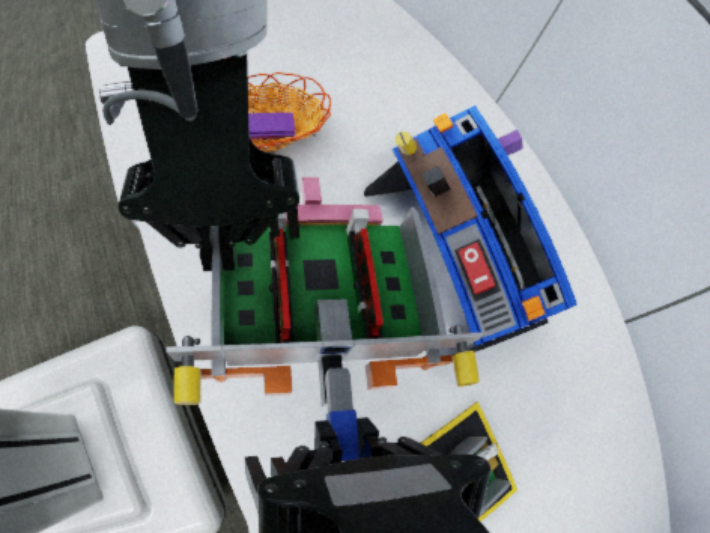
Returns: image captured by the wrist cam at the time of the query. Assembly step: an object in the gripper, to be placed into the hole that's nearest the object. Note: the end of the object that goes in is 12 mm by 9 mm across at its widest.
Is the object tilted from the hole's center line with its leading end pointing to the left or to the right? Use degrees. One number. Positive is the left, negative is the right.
0
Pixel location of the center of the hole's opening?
(335, 350)
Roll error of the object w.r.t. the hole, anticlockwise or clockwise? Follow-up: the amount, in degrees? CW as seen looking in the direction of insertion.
Unclear from this view: probably between 12 deg clockwise and 20 deg anticlockwise. I'd look again from closer, or from another side.
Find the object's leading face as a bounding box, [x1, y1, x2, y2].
[325, 367, 348, 371]
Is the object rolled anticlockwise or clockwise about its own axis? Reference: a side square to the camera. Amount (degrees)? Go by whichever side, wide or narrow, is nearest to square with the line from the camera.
Unclear from this view: somewhere between 34 deg clockwise and 2 deg clockwise. A closer look or another angle would help.
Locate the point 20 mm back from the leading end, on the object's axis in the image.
(340, 406)
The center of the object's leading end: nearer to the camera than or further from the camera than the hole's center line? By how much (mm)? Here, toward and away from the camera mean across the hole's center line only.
Unclear from this view: somewhere between 14 mm nearer and 0 mm. I'd look again from closer, or from another side.
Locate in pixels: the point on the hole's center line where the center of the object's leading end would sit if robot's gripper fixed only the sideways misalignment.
(337, 371)
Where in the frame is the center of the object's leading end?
(336, 369)
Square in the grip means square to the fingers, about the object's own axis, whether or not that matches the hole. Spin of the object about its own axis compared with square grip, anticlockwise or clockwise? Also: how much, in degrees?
Unclear from this view: probably between 9 deg clockwise and 23 deg anticlockwise. A closer look or another angle would help.
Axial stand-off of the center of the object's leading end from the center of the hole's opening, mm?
12 mm
